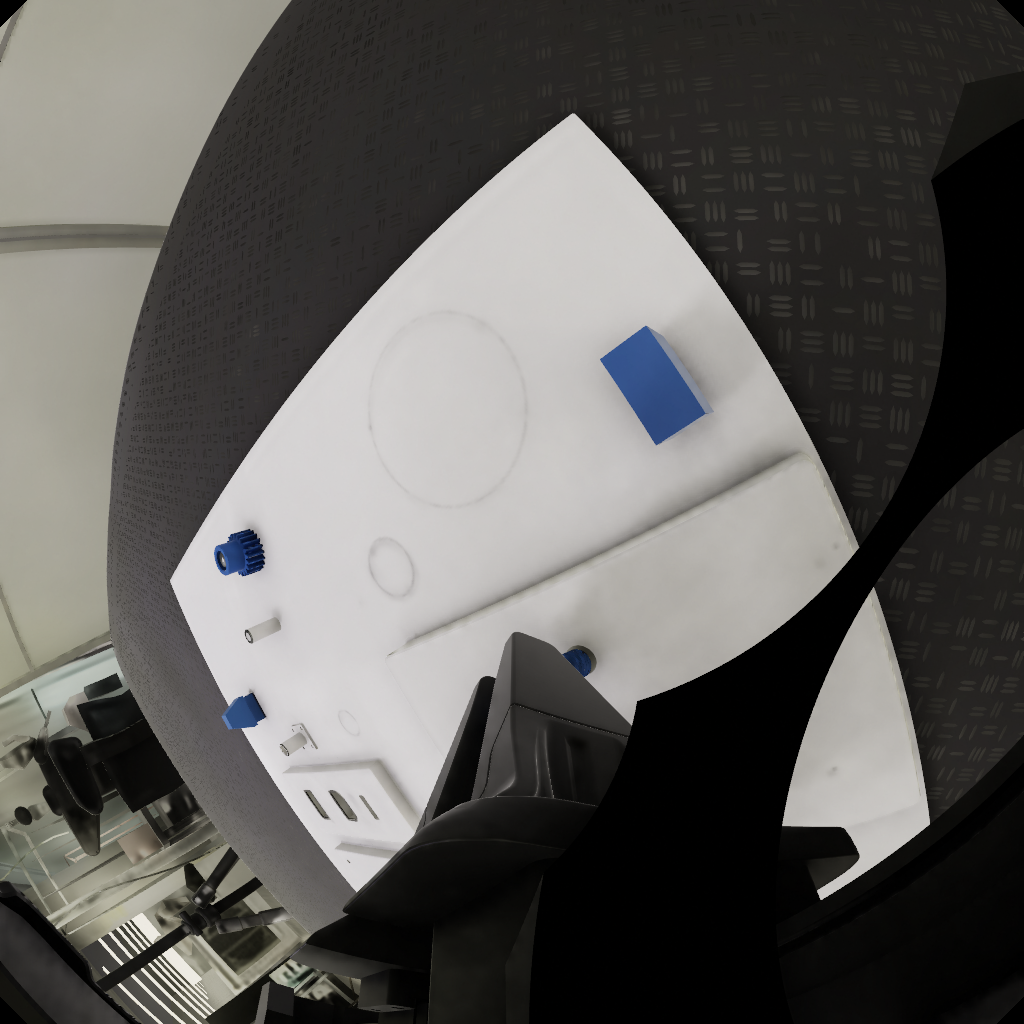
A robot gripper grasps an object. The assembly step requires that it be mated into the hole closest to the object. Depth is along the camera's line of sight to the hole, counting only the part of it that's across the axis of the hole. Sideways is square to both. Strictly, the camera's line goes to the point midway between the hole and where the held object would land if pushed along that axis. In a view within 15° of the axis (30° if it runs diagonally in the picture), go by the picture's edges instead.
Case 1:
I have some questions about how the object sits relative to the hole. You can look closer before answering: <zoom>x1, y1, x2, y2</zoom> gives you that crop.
<zoom>510, 610, 610, 710</zoom>
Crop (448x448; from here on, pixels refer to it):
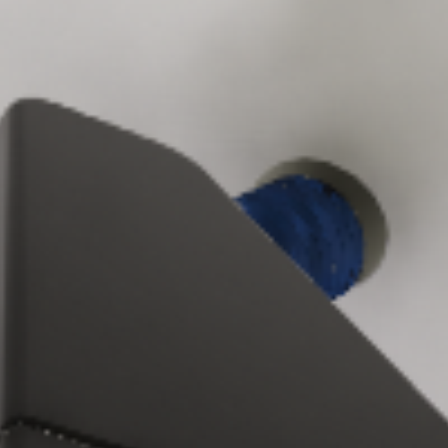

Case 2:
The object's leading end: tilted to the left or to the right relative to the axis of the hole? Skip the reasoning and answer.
right

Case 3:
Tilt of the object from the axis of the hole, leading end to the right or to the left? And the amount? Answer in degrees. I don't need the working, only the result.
right, 13.9°

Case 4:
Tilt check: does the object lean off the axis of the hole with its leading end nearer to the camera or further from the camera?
further

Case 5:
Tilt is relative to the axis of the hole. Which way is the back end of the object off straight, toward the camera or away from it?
Toward the camera, by 6.7°.

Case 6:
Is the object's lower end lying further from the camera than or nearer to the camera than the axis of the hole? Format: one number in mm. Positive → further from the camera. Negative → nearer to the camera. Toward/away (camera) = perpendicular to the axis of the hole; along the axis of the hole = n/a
0

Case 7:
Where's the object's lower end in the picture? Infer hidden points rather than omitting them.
(305, 239)

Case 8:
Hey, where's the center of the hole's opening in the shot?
(316, 226)

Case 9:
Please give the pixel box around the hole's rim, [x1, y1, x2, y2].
[248, 161, 386, 289]

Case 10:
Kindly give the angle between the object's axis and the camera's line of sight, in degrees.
33.1°

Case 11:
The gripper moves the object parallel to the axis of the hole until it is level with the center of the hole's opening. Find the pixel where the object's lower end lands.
(315, 226)

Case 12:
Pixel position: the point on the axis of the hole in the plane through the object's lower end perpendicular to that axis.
(306, 238)
